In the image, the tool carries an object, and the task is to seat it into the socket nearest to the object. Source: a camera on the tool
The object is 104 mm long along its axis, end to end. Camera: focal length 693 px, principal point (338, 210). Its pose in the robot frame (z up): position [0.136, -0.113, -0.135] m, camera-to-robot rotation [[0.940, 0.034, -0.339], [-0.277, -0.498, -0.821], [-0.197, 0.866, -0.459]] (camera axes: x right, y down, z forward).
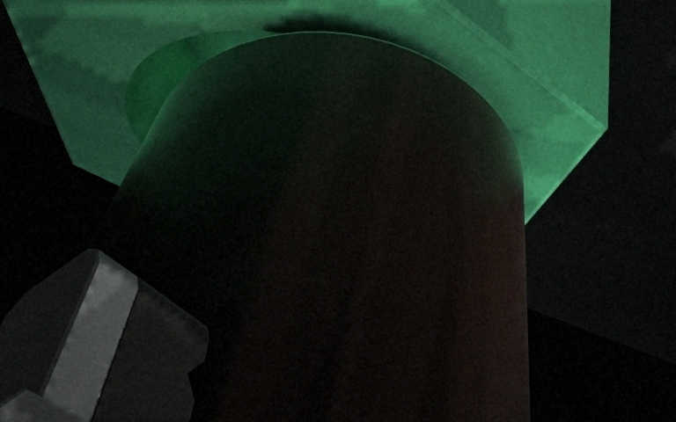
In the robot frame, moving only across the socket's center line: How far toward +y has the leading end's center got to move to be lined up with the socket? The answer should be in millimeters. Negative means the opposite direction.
-6
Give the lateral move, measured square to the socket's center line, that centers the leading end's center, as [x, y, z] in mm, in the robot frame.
[-15.5, -5.8, 0.0]
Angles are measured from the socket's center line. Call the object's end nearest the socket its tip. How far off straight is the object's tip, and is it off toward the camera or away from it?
14.5°, away from the camera
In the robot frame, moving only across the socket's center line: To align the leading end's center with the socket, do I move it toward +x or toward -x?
-x
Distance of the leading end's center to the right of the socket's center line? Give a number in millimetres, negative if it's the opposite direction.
+11
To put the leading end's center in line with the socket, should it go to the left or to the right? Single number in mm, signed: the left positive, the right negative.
+11
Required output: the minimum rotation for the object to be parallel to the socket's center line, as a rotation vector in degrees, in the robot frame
[13, -6, 0]
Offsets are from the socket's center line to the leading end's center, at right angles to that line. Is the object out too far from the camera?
No
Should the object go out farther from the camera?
Yes
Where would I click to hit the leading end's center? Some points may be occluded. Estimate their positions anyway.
(331, 189)
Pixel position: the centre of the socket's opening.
(291, 151)
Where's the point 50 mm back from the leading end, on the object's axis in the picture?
(284, 389)
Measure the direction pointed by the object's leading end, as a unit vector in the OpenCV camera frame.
[0.16, -0.73, 0.67]
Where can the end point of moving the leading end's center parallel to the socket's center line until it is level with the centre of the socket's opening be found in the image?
(343, 137)
